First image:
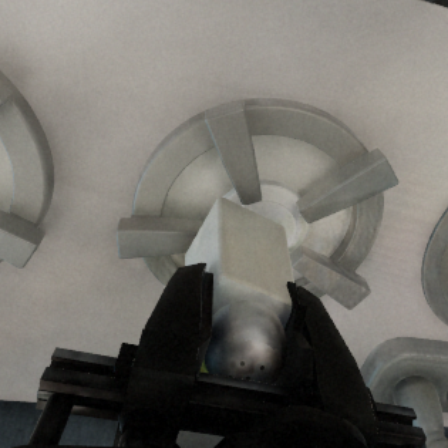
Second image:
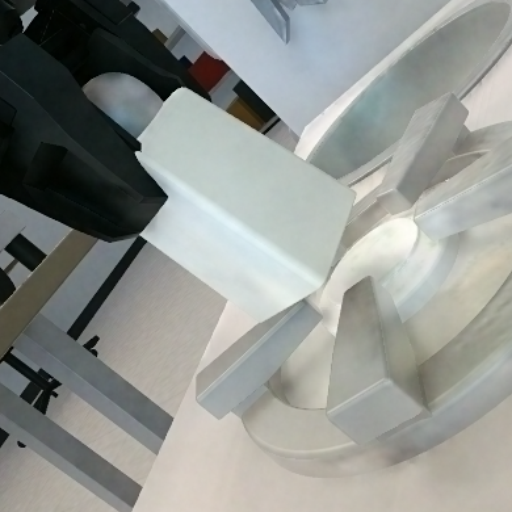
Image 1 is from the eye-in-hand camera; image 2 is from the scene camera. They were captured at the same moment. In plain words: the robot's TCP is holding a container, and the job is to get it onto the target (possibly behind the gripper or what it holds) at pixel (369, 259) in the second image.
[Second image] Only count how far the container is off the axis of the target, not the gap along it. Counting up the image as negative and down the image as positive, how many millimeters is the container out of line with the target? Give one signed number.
+13 mm
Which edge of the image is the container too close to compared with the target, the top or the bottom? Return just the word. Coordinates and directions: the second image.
bottom
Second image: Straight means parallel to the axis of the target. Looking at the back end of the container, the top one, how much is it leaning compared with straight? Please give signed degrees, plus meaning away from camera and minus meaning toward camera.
+2°
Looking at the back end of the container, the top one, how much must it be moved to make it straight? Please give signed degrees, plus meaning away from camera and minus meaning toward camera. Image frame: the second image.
-2°
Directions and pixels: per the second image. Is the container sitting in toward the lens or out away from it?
in
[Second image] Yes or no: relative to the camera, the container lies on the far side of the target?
No
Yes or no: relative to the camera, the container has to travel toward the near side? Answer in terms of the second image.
No
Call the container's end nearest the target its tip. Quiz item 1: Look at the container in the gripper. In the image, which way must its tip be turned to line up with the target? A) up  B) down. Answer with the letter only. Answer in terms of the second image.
B
